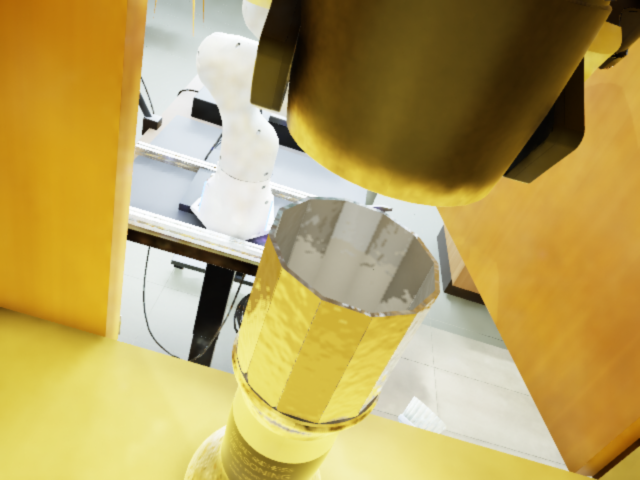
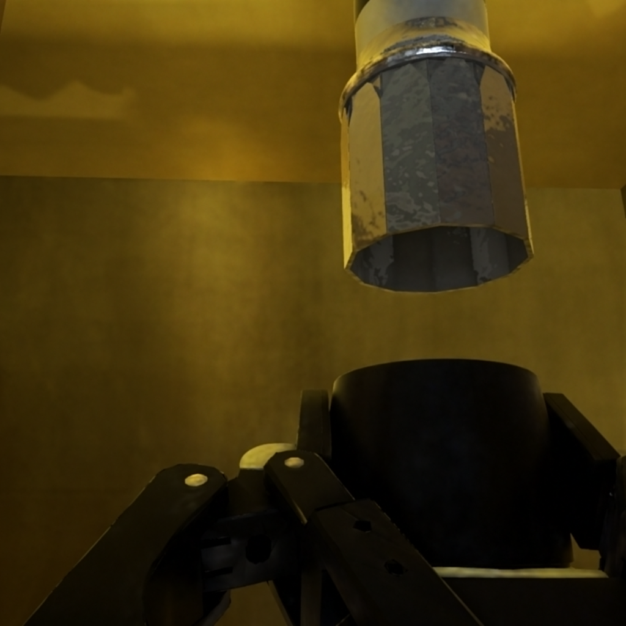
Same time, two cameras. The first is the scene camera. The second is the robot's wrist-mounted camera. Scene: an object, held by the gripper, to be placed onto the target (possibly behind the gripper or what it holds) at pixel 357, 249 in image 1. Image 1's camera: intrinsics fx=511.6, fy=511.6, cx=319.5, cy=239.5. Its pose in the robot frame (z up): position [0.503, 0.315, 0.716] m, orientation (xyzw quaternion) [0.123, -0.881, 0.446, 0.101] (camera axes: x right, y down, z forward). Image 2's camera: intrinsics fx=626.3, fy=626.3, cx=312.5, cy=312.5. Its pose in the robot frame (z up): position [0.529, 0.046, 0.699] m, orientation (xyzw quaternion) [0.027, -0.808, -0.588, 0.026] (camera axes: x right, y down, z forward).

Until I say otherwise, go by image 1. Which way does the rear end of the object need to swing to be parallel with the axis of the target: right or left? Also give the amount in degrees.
1 deg right
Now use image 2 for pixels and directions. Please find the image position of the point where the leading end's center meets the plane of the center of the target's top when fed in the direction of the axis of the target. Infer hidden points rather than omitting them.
(424,265)
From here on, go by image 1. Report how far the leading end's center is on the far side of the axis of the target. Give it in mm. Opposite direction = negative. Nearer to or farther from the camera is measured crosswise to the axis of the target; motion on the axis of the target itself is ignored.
-1.5
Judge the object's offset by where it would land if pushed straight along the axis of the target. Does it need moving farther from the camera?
Yes.
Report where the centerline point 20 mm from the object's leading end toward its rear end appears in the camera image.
(421,65)
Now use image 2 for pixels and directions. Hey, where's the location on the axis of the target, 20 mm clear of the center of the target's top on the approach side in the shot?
(442,334)
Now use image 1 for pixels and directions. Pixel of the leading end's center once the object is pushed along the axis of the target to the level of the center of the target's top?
(346,248)
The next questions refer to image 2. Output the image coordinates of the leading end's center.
(433,381)
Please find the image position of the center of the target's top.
(436,263)
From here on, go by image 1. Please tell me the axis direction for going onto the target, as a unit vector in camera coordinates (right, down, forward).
[-0.29, 0.76, 0.58]
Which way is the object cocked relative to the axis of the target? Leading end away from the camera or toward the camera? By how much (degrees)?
0 deg
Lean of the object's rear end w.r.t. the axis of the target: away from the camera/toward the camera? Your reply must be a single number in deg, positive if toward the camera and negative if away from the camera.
0
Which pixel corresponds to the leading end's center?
(389,146)
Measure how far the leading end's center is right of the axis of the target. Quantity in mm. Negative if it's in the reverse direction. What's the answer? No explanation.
-2.9
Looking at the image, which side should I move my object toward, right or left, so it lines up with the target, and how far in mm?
Right, 2.9 mm
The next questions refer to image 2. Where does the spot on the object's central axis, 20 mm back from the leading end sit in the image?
(437,461)
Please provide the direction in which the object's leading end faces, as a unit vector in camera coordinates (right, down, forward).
[0.01, -0.95, 0.32]
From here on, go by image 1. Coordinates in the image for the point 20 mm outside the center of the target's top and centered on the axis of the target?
(383,190)
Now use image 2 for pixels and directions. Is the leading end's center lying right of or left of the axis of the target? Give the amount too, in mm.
3.2 mm left
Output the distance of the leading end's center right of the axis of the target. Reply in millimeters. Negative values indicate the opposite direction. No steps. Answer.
-3.2
